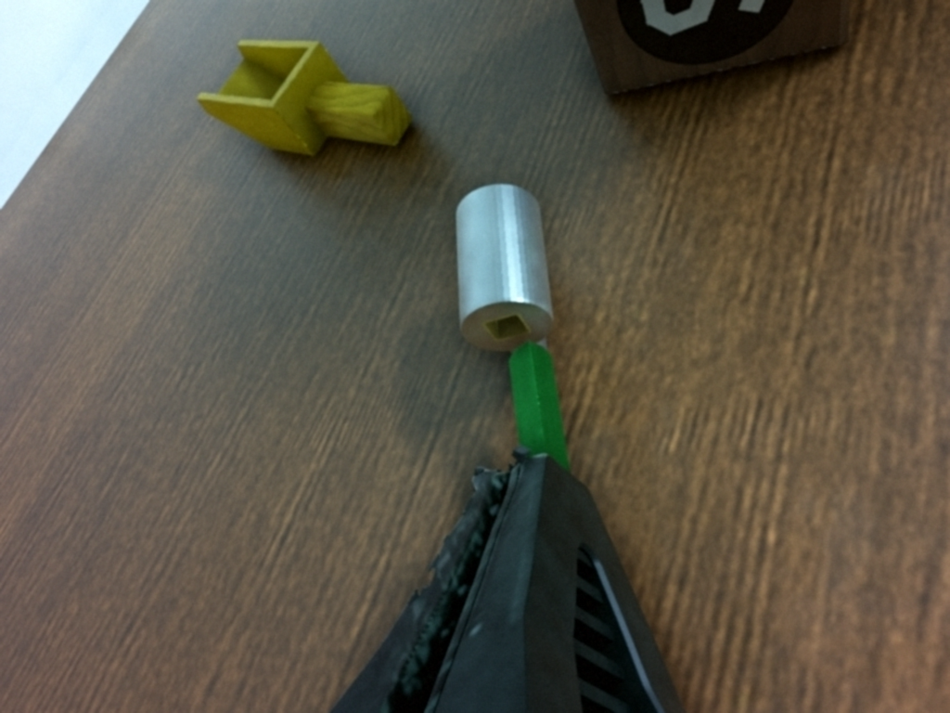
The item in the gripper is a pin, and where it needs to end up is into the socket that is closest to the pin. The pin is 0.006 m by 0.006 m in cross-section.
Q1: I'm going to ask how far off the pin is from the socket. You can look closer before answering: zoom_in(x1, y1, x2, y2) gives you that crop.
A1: zoom_in(430, 270, 650, 490)
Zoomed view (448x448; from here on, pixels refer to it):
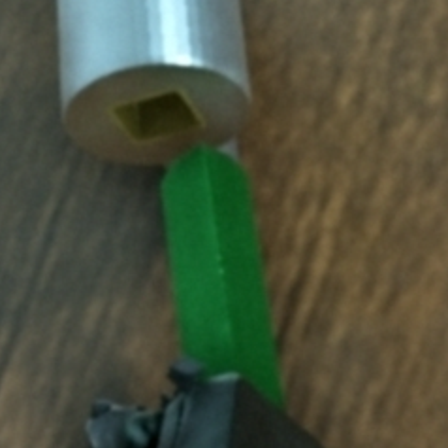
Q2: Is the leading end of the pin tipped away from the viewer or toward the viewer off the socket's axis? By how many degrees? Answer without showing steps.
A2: 1° toward
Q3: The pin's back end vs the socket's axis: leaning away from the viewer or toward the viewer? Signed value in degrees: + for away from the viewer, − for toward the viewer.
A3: 1
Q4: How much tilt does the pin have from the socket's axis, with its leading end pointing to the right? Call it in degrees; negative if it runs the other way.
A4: -2
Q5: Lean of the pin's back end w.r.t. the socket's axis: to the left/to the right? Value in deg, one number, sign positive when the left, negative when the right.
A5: -2
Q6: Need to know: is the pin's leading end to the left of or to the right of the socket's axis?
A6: Right
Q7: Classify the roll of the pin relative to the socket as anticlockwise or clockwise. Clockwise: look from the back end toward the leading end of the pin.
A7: Anticlockwise
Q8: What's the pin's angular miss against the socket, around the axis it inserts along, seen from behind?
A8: 27 degrees counterclockwise
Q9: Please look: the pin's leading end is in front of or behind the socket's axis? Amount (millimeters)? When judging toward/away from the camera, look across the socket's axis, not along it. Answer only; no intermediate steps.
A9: 0.3 mm in front
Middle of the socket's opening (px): (156, 116)
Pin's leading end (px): (200, 156)
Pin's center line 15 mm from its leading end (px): (221, 302)
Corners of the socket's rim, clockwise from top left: (110, 108), (177, 90), (202, 125), (137, 142)
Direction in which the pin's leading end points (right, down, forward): [-0.08, -0.86, 0.50]
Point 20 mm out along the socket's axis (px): (171, 306)
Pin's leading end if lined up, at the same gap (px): (160, 161)
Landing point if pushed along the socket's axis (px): (196, 111)
